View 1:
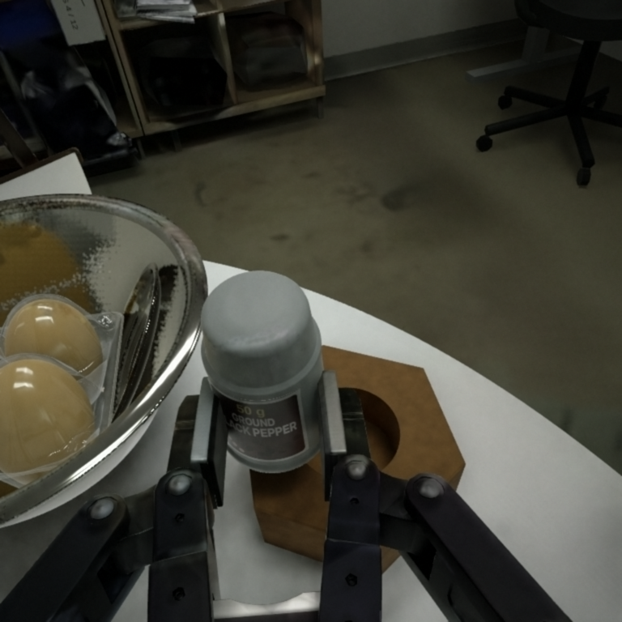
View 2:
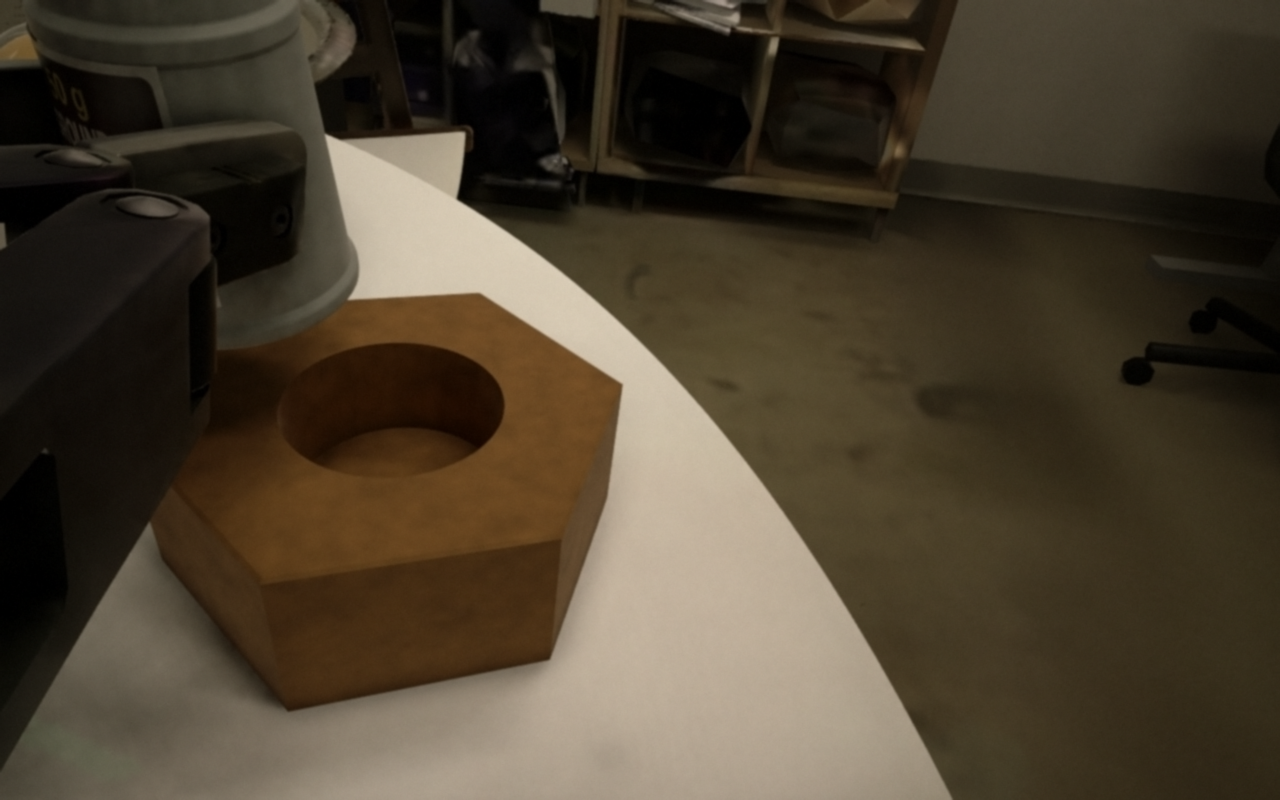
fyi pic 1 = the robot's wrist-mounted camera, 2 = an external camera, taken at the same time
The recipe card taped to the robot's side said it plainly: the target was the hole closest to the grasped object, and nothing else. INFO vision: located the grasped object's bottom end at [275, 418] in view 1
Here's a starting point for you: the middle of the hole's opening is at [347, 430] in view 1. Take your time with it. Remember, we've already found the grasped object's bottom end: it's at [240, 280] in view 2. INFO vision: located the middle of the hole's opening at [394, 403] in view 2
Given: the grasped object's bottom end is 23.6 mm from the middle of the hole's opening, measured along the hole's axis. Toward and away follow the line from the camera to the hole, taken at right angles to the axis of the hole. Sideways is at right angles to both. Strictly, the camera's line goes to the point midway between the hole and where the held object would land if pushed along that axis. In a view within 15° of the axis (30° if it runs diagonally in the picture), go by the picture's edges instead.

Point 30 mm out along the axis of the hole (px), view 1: [347, 390]
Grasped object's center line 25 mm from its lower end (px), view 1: [269, 385]
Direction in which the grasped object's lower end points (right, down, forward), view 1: [0.03, 0.63, 0.78]
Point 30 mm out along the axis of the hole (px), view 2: [386, 277]
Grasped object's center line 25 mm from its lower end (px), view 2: [210, 160]
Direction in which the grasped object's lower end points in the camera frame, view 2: [-0.11, 0.74, 0.67]
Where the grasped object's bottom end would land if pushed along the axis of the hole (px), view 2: [258, 378]
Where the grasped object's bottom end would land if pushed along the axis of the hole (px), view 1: [281, 448]
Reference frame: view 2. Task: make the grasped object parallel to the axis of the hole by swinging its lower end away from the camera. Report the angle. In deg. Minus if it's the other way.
-4.3
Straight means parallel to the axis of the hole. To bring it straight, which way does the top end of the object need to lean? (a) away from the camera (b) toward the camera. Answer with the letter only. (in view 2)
a
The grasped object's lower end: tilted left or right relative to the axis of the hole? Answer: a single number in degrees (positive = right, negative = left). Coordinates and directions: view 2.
2.4
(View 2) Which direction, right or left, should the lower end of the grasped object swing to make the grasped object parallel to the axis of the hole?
Left
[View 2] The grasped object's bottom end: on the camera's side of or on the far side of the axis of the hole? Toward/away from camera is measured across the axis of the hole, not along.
Far side
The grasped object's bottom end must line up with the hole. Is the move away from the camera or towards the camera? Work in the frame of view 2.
Towards
